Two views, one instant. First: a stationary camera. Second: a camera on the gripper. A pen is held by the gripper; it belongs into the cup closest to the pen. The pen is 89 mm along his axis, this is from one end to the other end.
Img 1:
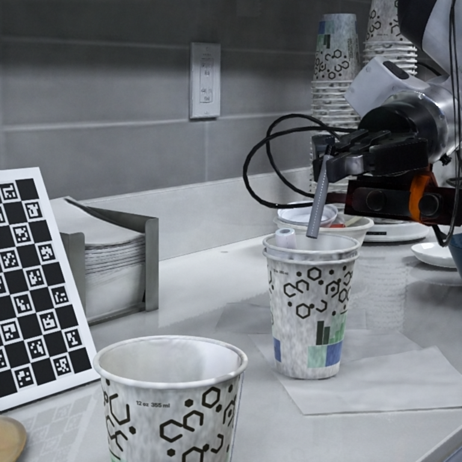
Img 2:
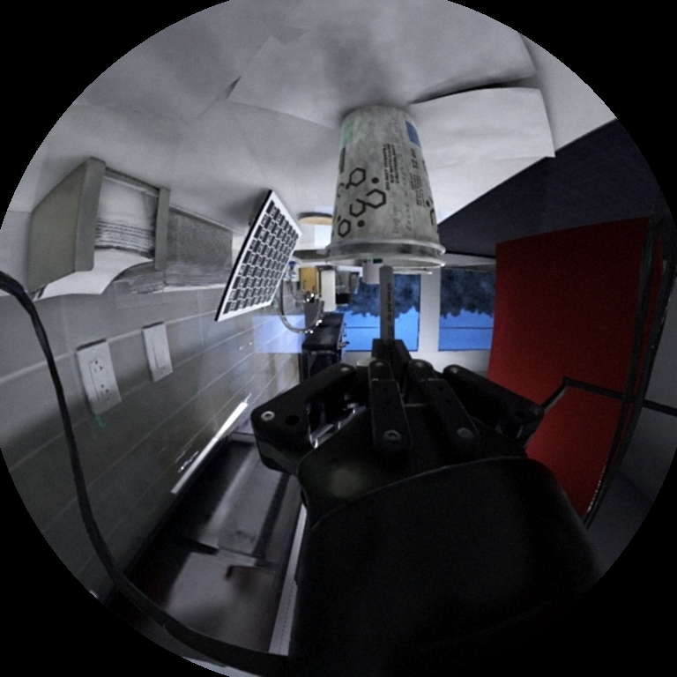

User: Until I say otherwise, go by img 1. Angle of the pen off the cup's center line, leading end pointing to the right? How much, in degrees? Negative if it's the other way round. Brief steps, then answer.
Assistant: Leading end at (311, 237)
50 mm back along its center line: (322, 185)
If it were straight, that would be at (313, 183)
The difference has a component of 9.4 px to the right
At about 1.09 px/mm, that's 9.4 / 1.09 = 8.6 mm
Its tail end leans asin(8.6 / 50) = 10° that way, so its leading end points to the left
So: -10
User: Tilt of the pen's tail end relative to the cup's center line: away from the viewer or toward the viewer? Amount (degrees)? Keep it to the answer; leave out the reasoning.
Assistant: Away, 21°
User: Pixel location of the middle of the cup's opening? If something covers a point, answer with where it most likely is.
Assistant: (310, 241)
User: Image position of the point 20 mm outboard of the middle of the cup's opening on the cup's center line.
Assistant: (311, 220)
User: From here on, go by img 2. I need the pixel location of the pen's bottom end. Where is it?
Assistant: (386, 269)
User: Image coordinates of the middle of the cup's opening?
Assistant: (385, 263)
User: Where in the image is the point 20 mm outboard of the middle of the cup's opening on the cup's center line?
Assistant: (385, 289)
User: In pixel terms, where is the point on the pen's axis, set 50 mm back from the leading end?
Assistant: (387, 334)
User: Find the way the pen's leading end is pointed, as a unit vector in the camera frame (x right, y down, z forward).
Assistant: [0.04, -0.98, 0.18]
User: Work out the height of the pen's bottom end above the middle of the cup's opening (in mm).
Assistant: 4.3 mm
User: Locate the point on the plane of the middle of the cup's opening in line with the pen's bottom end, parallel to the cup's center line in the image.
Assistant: (385, 263)
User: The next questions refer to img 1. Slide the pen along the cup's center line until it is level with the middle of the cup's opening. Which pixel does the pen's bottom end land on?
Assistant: (311, 241)
